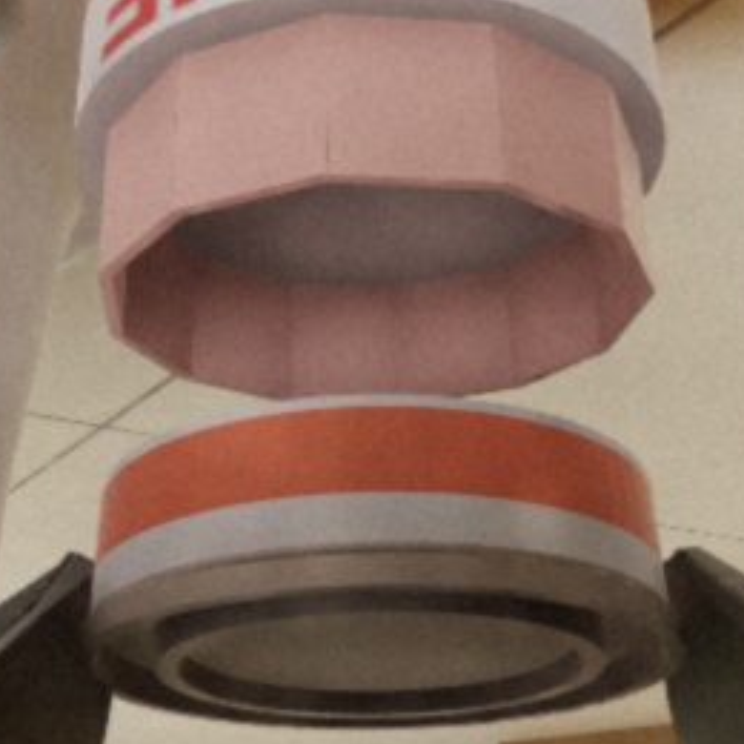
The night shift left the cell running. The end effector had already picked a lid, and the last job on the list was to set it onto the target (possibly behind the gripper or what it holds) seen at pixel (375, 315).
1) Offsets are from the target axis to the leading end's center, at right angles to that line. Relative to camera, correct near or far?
Near
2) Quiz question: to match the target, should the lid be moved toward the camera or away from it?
Toward it
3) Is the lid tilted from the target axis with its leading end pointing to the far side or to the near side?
far side
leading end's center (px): [378, 513]
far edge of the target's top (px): [377, 408]
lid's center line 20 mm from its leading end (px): [381, 673]
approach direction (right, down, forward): [-0.02, -0.93, 0.37]
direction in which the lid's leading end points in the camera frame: [-0.02, -0.88, 0.47]
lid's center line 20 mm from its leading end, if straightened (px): [382, 676]
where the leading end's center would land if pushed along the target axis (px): [375, 390]
